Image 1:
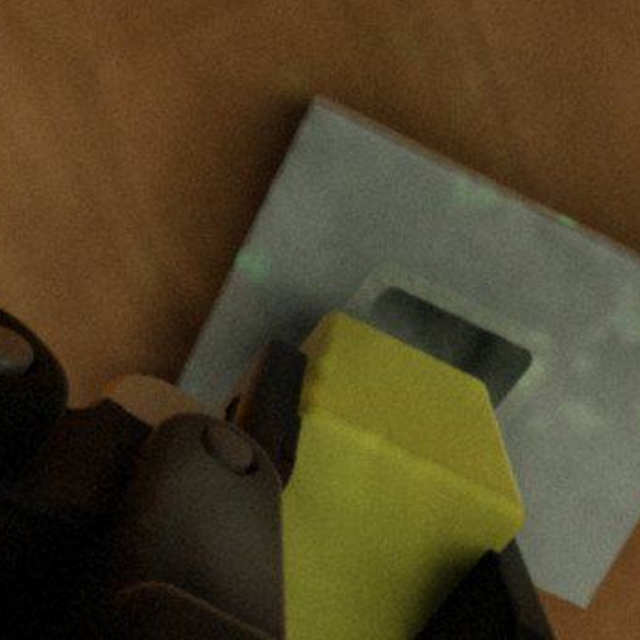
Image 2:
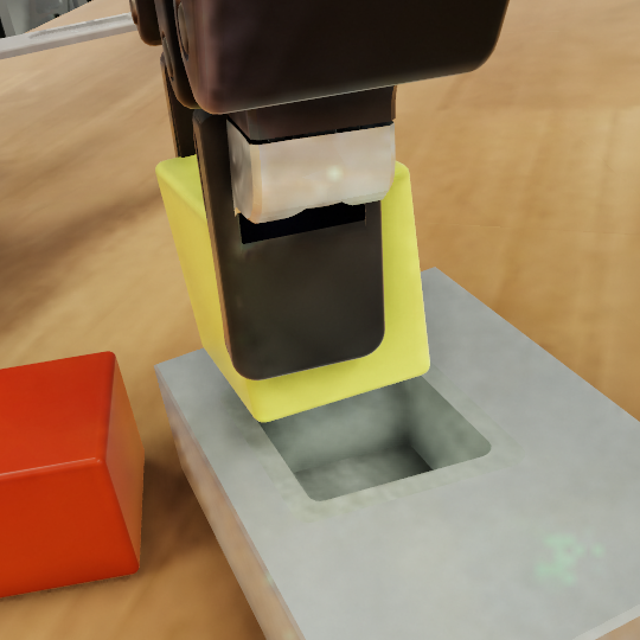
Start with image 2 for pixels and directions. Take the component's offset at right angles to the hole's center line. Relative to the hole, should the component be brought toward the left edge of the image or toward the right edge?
It should be brought toward the right edge.
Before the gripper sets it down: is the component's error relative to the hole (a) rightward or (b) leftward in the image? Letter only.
b
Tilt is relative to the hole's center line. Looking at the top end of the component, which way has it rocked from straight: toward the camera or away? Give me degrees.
Away from the camera, 2°
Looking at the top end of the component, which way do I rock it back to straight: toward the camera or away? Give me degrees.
Toward the camera, 2°
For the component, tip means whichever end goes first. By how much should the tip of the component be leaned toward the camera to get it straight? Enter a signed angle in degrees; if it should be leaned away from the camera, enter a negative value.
-2°
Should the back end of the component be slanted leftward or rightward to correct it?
It should be slanted rightward.
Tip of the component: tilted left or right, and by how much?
Right by 2°
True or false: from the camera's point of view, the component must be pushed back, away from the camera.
False
